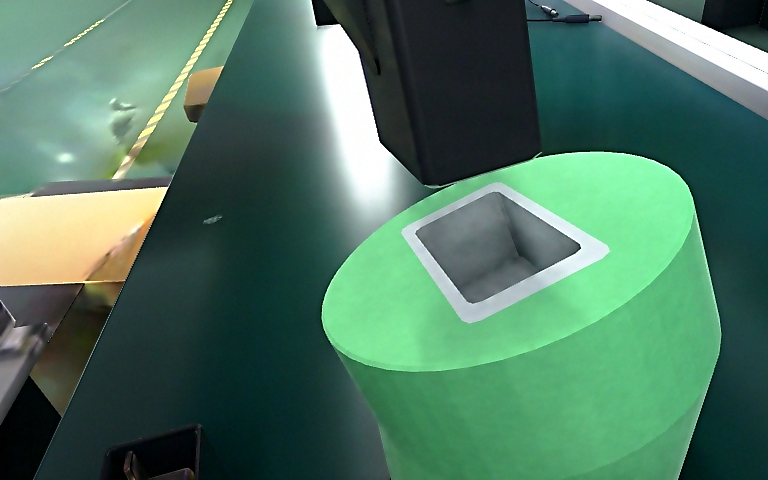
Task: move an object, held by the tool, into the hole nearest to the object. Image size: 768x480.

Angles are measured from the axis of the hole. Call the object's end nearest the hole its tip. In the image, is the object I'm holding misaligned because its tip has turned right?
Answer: No
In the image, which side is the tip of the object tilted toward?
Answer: Left
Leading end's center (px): x=449, y=150
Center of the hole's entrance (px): x=485, y=238
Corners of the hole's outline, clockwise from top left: x=413, y=231, x=495, y=189, x=586, y=248, x=471, y=306
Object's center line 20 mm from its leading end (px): x=434, y=67
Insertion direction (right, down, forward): [0.41, 0.83, 0.38]
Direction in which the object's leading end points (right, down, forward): [0.23, 0.89, 0.40]
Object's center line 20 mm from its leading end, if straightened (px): x=418, y=72
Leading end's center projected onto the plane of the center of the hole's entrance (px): x=485, y=238
